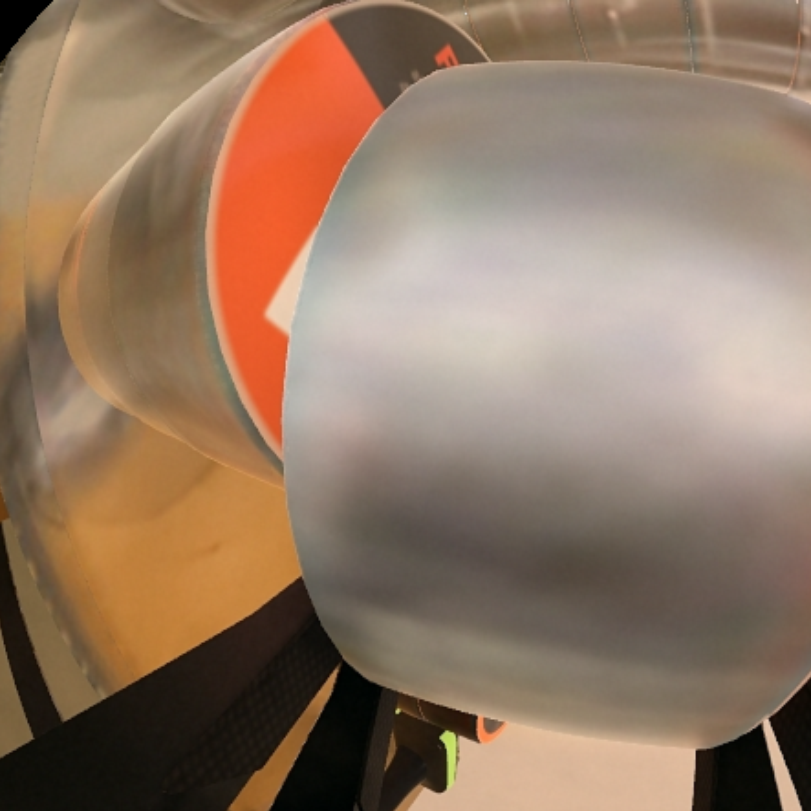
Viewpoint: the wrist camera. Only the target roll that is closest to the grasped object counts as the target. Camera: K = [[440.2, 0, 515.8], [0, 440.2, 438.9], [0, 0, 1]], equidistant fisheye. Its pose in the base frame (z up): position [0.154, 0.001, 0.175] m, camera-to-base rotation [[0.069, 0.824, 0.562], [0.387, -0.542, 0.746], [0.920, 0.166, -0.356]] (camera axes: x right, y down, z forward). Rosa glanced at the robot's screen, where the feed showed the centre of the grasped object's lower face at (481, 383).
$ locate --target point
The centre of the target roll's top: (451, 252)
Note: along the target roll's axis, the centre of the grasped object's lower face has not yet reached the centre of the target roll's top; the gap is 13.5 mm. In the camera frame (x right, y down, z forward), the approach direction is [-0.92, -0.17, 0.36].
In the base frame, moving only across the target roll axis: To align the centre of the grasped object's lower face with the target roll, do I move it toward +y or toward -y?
+y

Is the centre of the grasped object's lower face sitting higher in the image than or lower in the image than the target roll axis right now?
Lower

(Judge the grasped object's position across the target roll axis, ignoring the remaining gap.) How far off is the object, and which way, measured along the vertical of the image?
29.8 mm toward the bottom

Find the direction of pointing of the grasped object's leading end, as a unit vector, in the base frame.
[-0.09, -0.16, -0.98]

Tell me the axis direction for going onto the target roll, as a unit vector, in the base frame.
[0.00, 0.00, -1.00]

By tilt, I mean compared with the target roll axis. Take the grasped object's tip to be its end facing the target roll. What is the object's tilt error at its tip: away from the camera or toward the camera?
The tip is off by 10° toward the camera.

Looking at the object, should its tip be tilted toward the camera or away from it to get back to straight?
away

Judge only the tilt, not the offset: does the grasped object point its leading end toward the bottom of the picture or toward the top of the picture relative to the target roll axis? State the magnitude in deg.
2 deg up

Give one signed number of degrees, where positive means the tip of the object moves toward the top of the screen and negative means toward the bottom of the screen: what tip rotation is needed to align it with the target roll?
-2

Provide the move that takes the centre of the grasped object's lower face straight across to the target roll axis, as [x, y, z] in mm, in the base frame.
[-25.8, 16.2, 0.0]
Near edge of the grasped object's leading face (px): (276, 486)
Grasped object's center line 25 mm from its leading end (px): (595, 398)
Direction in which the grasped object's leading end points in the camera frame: [-0.97, -0.15, 0.18]
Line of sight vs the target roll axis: 59 deg
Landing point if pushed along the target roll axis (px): (430, 376)
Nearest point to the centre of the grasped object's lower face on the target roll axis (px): (501, 251)
